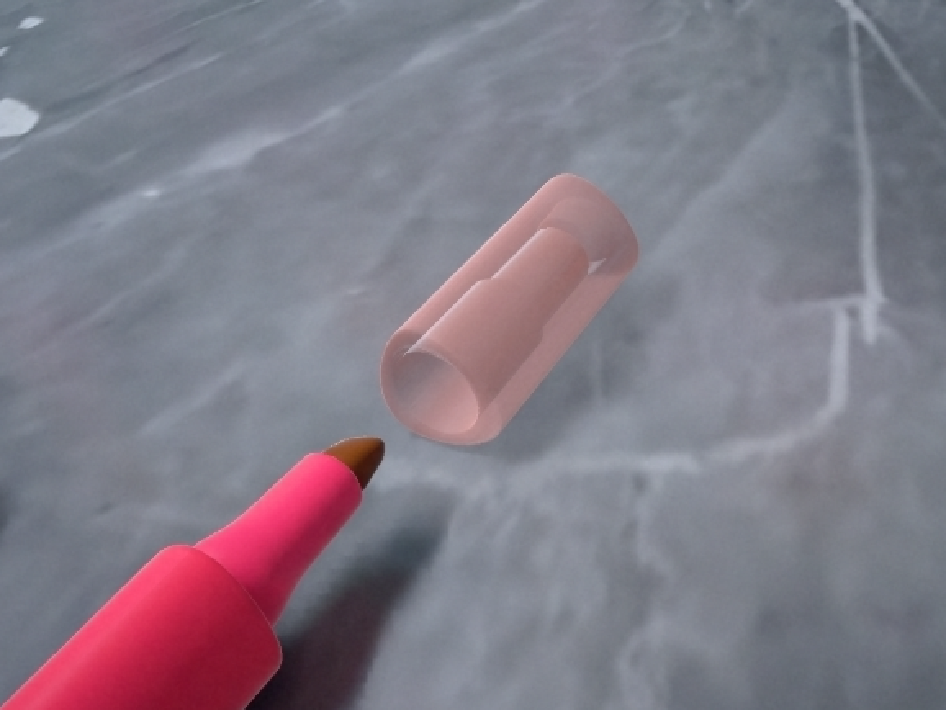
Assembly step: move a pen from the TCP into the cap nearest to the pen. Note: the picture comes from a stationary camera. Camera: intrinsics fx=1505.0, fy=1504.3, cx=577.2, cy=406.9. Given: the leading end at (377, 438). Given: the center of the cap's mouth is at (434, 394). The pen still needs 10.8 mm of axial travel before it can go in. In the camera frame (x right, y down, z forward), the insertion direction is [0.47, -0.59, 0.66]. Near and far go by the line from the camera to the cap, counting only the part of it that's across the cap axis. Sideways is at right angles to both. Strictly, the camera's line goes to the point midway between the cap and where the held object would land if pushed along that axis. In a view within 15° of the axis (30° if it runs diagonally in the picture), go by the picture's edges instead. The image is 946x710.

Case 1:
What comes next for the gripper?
Shift the pen 1 mm right and 2 mm to the far side. Then push it straight in.
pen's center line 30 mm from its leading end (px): (191, 636)
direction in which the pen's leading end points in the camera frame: [0.47, -0.58, 0.66]
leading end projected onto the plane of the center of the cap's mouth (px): (432, 378)
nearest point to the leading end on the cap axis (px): (379, 454)
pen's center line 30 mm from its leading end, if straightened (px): (193, 639)
